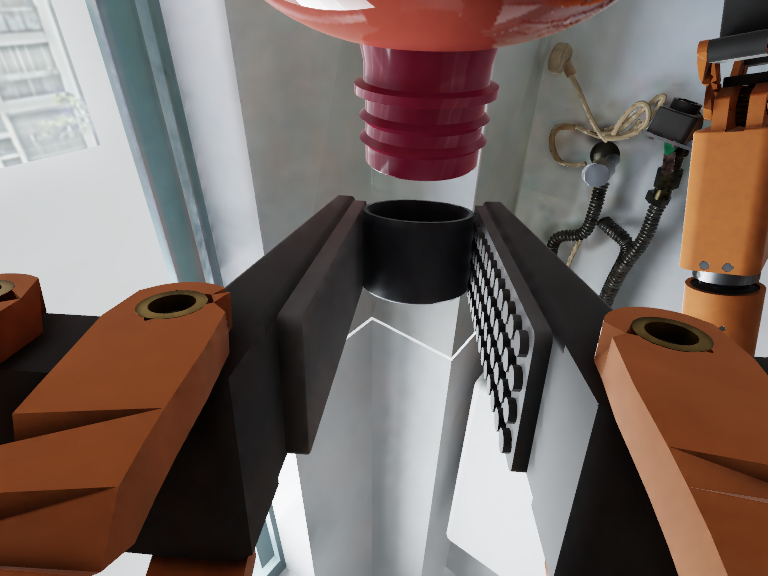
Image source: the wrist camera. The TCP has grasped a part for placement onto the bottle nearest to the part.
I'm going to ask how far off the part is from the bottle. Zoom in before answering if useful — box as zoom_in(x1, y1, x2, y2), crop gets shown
zoom_in(290, 110, 550, 370)
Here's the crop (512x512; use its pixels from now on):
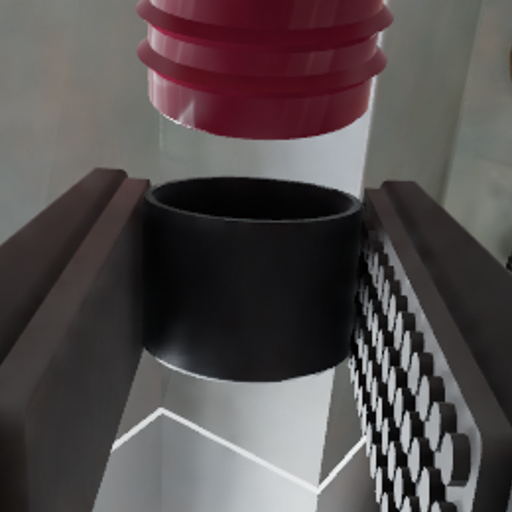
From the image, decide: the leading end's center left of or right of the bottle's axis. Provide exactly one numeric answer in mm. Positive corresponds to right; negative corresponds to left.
0
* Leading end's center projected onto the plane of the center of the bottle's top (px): (260, 79)
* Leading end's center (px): (252, 196)
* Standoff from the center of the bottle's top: 14 mm
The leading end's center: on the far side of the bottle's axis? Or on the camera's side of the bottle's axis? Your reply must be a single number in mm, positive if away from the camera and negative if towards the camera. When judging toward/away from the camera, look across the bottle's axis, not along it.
+7
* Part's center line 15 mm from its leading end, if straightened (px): (245, 306)
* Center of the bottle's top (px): (258, 101)
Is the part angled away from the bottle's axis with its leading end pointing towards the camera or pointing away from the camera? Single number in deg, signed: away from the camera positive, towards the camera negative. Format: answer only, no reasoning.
+13
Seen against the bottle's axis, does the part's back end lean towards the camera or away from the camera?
Towards
